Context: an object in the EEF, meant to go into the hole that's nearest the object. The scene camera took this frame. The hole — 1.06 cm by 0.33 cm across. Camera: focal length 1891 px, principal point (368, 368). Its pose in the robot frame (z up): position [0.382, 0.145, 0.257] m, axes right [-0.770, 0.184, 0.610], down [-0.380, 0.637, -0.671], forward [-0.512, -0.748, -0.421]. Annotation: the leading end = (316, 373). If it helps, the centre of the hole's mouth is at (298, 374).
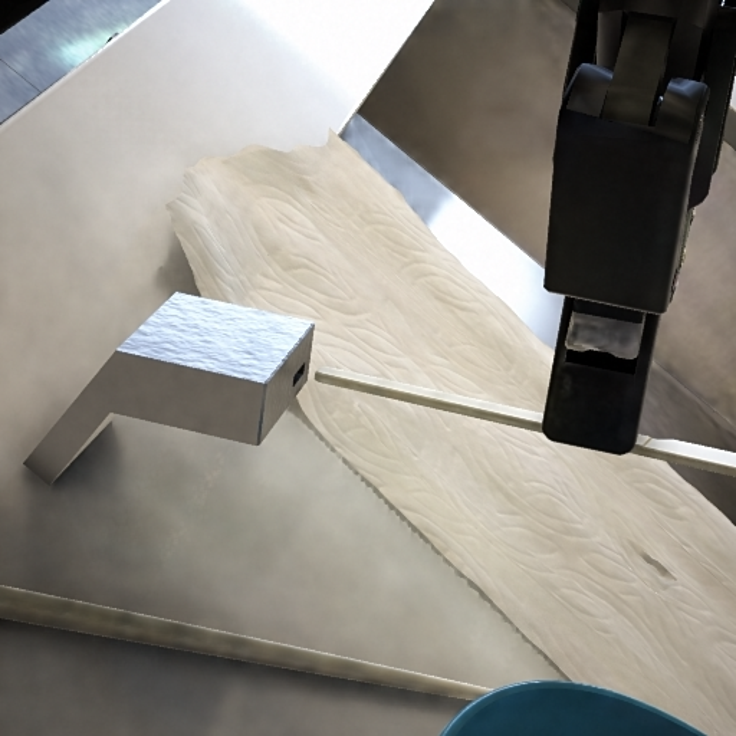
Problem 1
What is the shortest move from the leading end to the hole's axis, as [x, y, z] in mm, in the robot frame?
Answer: [1.8, 3.0, 0.1]
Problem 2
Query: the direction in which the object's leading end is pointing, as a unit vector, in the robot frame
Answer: [0.73, -0.44, -0.52]
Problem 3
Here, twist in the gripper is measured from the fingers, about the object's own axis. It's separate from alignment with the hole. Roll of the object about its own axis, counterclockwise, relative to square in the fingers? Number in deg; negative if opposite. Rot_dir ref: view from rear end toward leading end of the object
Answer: -8
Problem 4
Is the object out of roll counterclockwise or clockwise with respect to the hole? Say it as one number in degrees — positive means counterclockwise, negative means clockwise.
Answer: -10
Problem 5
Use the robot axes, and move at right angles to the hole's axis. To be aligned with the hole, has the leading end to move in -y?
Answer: no
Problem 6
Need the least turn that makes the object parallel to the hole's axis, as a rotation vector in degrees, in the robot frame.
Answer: [0, 0, 0]
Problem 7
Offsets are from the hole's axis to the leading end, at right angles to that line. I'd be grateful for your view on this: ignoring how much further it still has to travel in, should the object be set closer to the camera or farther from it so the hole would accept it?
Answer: closer
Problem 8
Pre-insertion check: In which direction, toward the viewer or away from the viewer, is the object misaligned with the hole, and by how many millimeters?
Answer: Away from the viewer, 3 mm
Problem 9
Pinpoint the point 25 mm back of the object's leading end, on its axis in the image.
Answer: (414, 394)
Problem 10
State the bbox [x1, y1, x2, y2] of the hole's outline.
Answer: [292, 362, 305, 387]
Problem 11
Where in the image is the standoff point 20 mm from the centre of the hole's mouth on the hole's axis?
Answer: (377, 392)
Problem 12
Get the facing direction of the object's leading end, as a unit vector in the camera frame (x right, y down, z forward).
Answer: [-0.96, -0.21, 0.17]
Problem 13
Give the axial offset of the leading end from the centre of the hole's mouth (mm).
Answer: 4
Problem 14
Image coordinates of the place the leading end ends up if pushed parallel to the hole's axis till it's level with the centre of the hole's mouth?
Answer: (302, 369)
